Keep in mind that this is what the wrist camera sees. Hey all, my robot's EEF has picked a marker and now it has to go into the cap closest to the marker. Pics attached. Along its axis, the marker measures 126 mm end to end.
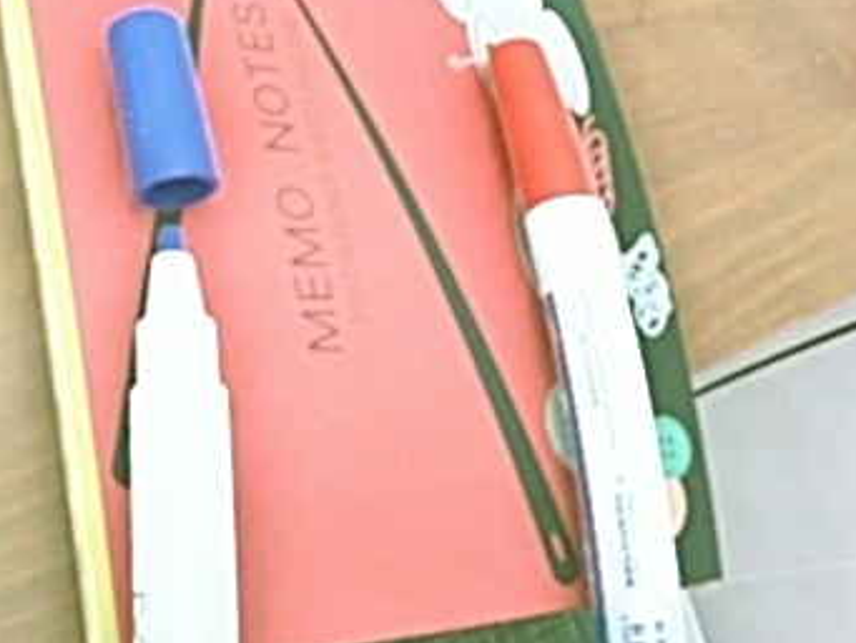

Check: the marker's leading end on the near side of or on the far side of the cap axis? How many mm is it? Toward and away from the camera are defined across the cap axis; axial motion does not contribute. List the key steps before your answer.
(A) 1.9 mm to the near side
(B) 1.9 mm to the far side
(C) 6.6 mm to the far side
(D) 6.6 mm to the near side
Leading end at (170, 229), cap at (177, 192)
Gap along the axis ≈ 7.4 mm
Pushed straight in, it lands at (163, 189)
Its miss has a component of 4.6 px to the near side
Scale that way ≈ 2.43 px/mm
Offset = 4.6 / 2.43 = 1.9 mm
Answer: A
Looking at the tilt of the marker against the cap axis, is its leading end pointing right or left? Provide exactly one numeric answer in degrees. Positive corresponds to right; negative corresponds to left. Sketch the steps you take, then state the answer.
Leading end at (170, 229)
50 mm back along its center line: (182, 525)
If it were straight, that would be at (219, 528)
The difference has a component of 35.4 px left
At about 6.54 px/mm, that's 35.4 / 6.54 = 5.4 mm
Its rear end leans asin(5.4 / 50) = 6° that way, so its leading end points right
Answer: 6
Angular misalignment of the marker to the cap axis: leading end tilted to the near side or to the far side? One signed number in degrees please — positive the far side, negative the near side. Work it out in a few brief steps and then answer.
If it were straight, the marker would be seen about 68° from end-on
It's seen about 61° from end-on
Its rear end leans 68 - 61 = 7° to the near side, so its leading end points to the far side
Answer: 7
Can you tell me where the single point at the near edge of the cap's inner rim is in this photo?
(174, 177)
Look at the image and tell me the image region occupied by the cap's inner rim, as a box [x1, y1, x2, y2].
[141, 176, 213, 207]
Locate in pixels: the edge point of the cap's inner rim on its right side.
(213, 186)
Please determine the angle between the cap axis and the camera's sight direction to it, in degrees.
66
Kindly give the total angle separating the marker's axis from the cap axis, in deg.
10
